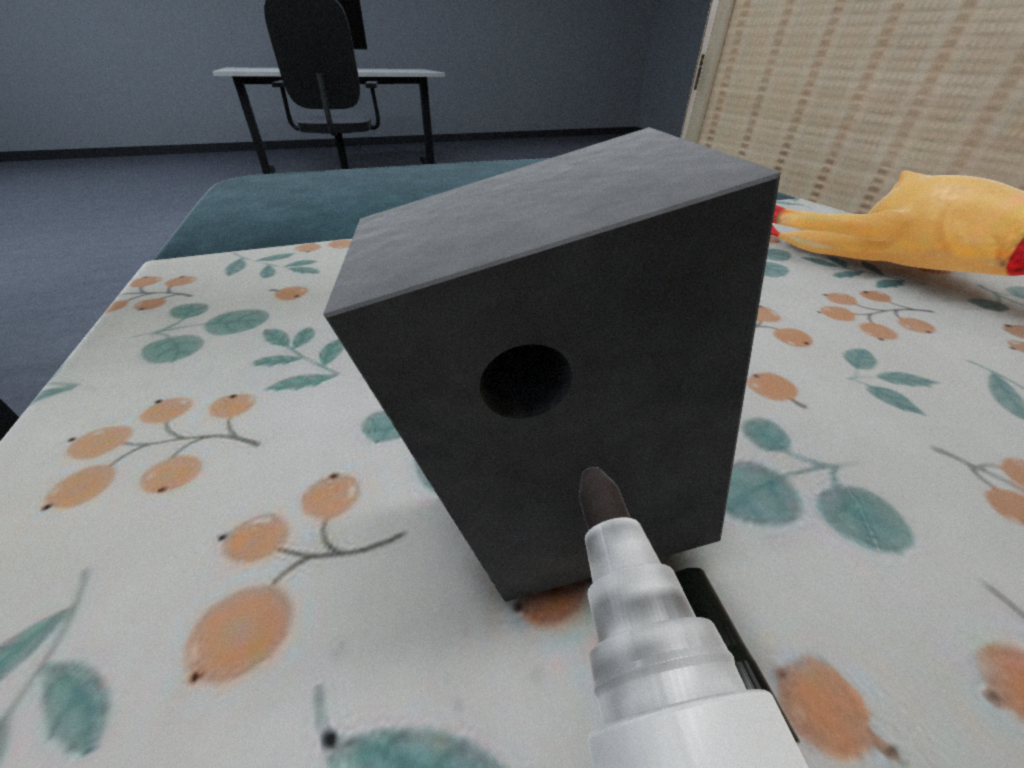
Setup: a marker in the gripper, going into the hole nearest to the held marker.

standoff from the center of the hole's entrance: 27 mm
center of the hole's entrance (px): [526, 384]
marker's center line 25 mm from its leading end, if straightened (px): [680, 699]
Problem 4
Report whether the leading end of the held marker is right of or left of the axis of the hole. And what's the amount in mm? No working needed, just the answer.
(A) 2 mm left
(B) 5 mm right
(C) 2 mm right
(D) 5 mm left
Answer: B
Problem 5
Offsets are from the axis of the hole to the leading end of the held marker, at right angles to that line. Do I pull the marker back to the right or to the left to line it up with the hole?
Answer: left
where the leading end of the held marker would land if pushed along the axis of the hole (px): [544, 354]
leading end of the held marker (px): [590, 470]
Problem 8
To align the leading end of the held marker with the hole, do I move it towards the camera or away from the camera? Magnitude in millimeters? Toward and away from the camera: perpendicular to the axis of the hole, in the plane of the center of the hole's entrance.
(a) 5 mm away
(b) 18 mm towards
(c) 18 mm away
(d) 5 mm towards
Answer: a
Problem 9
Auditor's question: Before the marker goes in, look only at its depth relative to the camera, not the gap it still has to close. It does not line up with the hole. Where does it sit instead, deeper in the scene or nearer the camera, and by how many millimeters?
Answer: Nearer the camera, 5 mm
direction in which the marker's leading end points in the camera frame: [-0.16, -0.68, 0.71]
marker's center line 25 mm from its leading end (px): [673, 705]
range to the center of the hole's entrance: 7.9 cm
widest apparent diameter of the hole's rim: 94 px
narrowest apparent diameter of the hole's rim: 72 px
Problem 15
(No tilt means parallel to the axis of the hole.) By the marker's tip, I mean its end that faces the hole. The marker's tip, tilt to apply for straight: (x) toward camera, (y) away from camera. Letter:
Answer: y
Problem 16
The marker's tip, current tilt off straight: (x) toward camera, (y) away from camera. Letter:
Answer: x
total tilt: 5°
